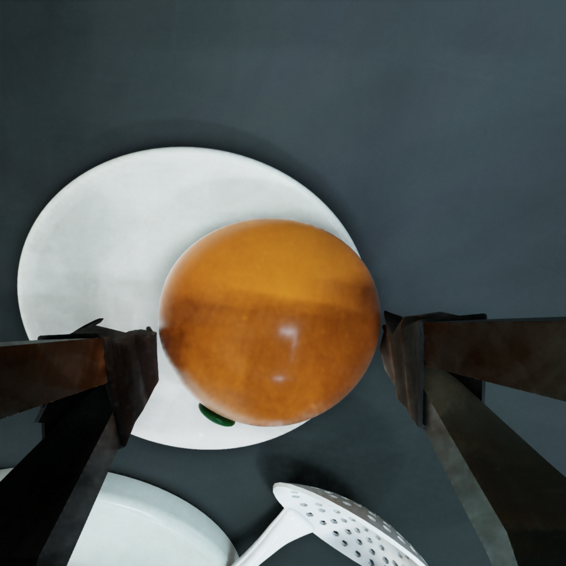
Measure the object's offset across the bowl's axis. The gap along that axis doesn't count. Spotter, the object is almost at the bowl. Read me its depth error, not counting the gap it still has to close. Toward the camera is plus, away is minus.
+9.8 mm
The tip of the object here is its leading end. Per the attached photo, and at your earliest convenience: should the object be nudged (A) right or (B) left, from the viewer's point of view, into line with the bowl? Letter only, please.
B
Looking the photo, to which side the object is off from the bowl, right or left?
Right
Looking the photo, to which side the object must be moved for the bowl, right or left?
Left
